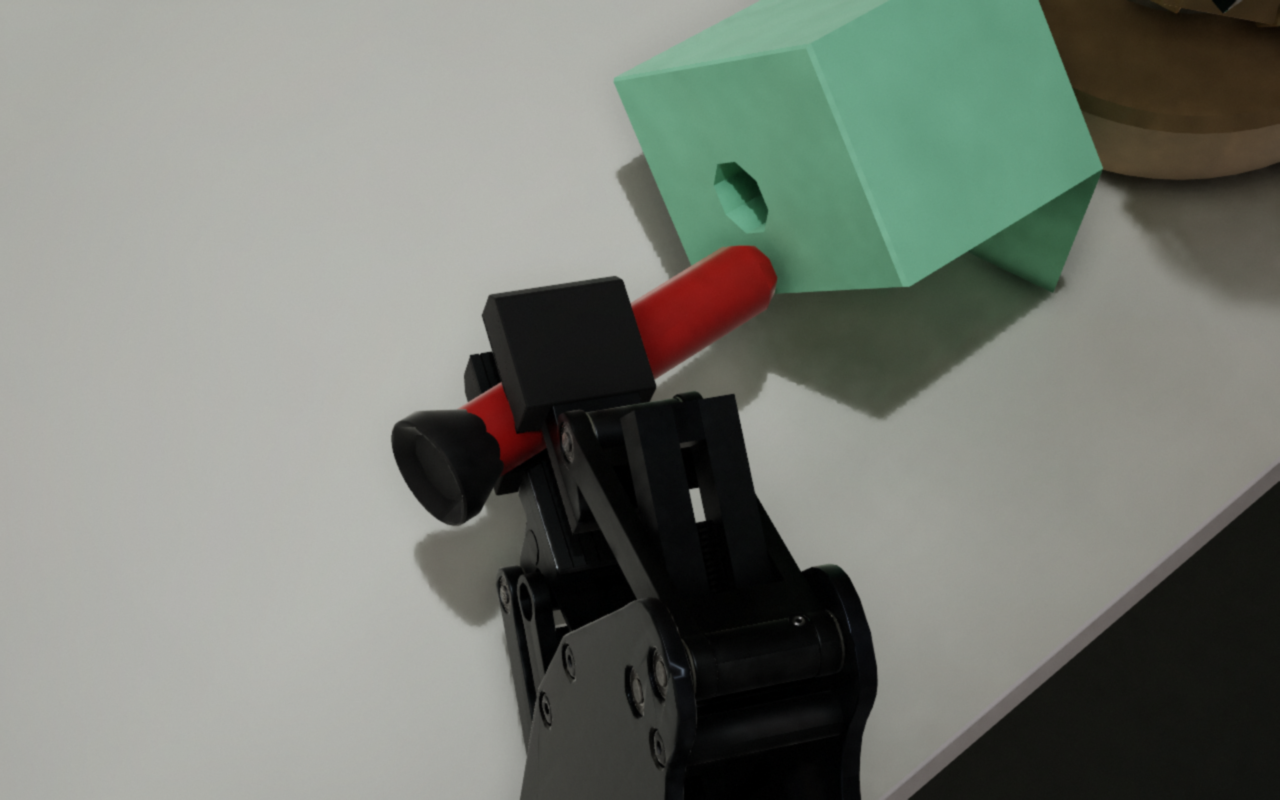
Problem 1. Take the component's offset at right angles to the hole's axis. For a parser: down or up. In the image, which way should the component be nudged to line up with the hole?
up
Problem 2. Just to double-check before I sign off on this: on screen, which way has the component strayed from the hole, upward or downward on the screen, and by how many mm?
Downward, 10.0 mm
